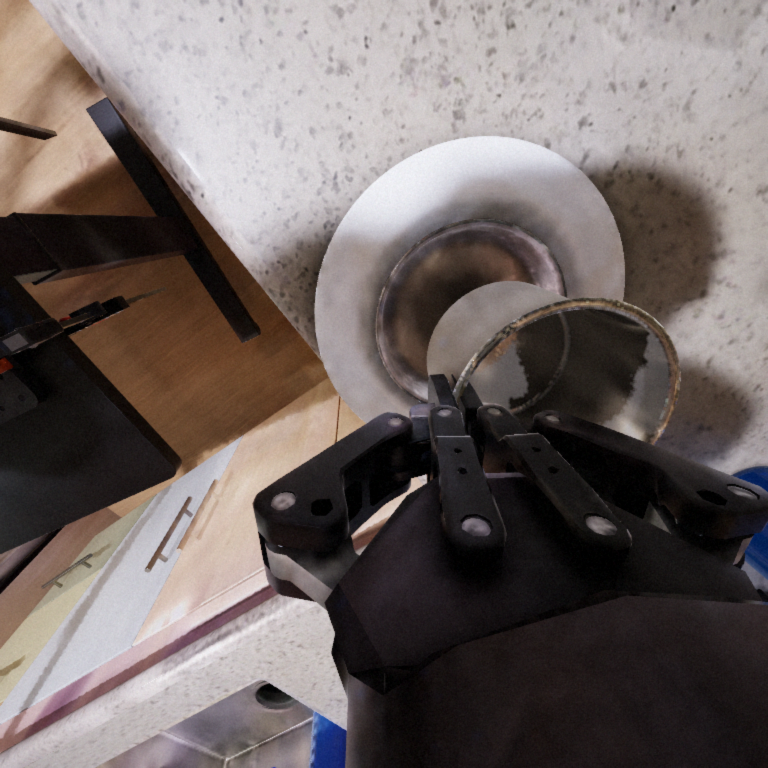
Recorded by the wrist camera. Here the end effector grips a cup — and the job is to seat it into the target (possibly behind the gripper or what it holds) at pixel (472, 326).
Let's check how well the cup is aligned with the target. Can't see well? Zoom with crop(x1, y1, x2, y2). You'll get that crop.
crop(260, 150, 690, 580)
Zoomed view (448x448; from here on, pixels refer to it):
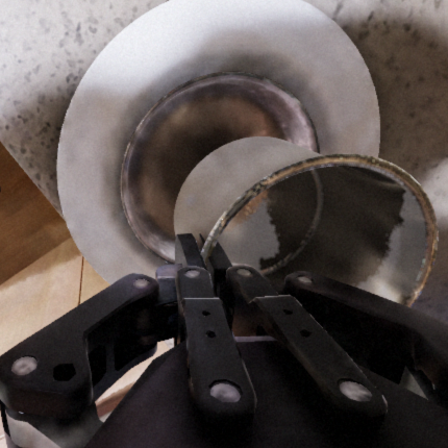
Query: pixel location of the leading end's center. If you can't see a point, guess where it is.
(247, 213)
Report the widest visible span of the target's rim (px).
205 px
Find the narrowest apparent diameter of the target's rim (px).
180 px
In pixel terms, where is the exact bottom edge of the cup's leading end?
(238, 278)
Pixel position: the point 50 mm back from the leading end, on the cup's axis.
(284, 247)
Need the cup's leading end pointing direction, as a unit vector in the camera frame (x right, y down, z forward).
[-0.06, -0.41, 0.91]
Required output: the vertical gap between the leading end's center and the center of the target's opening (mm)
24.5 mm
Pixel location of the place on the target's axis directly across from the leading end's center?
(234, 194)
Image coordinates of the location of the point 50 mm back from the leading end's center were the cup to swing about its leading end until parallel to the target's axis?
(285, 247)
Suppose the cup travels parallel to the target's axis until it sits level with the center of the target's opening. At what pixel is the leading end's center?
(233, 201)
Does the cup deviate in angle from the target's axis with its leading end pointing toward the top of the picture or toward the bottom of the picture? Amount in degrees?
Up, 0.1°
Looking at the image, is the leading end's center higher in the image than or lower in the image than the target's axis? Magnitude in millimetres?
Lower, 12.3 mm
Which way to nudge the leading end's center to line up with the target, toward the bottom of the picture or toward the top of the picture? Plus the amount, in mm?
Up, 12.3 mm
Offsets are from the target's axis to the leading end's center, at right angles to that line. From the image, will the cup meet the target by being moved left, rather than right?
Yes
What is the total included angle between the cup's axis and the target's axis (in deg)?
0.9°
